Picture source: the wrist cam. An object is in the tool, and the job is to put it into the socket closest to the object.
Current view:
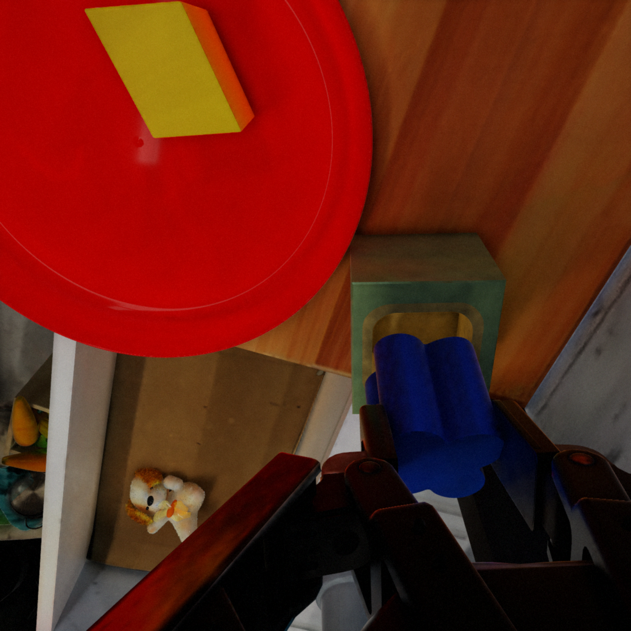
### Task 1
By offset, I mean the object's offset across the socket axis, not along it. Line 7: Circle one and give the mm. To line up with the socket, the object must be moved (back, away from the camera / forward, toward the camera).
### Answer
Back, away from the camera, 2.5 mm

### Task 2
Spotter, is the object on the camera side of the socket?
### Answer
Yes

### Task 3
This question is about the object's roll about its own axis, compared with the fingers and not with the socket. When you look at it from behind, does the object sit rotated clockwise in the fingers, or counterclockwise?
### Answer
clockwise

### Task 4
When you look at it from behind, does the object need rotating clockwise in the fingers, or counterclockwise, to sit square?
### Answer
counterclockwise

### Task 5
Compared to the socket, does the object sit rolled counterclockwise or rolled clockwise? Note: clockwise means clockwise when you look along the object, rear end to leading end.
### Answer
Clockwise

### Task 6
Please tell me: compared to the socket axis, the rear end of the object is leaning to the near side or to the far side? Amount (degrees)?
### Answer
Far side, 13°

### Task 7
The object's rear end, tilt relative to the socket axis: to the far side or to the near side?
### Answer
Far side

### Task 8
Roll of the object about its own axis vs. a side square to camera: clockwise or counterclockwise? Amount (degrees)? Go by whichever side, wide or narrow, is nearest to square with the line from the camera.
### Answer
Clockwise, 20°

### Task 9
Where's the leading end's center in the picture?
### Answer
(417, 369)

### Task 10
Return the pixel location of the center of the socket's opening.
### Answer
(420, 355)

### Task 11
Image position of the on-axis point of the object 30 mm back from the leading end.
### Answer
(431, 440)

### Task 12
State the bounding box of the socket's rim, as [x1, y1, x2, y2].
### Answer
[371, 311, 475, 394]

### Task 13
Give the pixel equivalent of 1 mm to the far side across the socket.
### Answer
2.2

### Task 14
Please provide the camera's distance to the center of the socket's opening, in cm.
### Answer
20.4 cm

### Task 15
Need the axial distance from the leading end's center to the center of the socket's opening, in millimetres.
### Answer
12.4 mm

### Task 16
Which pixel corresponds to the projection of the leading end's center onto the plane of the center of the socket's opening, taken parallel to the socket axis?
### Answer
(413, 351)

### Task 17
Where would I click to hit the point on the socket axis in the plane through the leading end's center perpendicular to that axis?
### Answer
(425, 374)

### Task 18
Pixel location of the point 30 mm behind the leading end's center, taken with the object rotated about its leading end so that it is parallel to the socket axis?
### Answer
(429, 426)
